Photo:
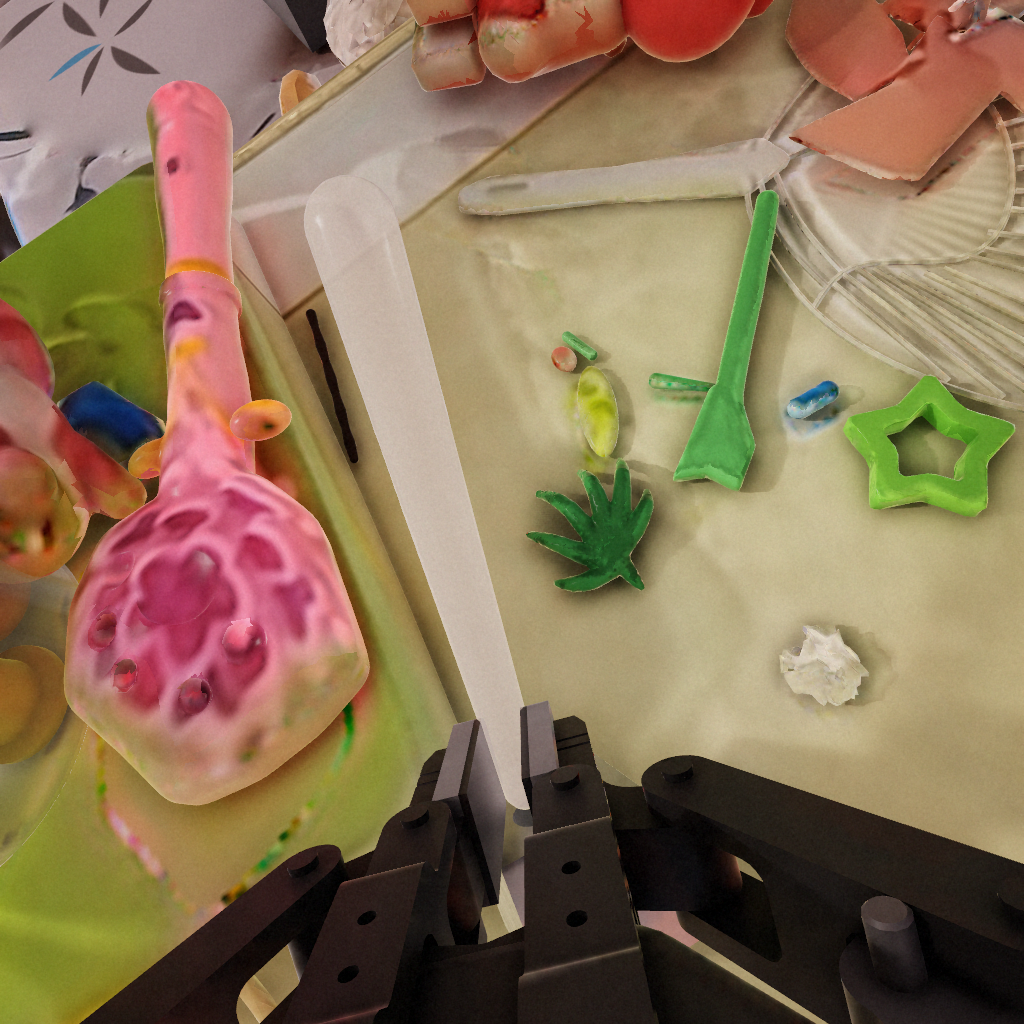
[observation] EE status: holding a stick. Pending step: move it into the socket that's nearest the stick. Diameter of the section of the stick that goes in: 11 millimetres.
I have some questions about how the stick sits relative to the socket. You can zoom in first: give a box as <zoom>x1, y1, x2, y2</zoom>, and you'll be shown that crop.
<zoom>380, 610, 630, 860</zoom>
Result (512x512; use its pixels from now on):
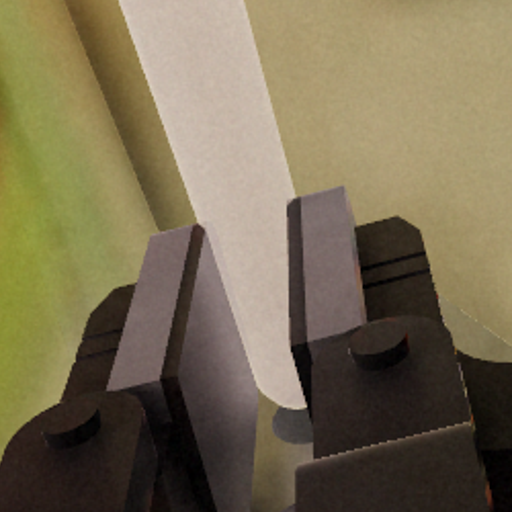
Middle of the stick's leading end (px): [307, 398]
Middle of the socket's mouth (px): [326, 406]
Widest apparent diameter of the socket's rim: 118 px
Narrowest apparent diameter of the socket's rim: 58 px
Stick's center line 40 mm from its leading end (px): [209, 81]
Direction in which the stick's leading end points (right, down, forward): [0.28, 0.95, 0.15]
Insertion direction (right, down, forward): [0.34, 0.94, 0.08]
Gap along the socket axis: 2.0 mm
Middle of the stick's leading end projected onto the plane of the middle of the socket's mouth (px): [312, 414]

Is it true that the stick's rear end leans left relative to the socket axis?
No

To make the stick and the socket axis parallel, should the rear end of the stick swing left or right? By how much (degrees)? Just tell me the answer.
Left, 3.3°

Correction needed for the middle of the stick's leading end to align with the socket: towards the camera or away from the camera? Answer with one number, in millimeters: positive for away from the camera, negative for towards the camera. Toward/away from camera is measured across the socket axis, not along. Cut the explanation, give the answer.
0.5

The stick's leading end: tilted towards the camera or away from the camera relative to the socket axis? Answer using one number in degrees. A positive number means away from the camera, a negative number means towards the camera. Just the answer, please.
4.8
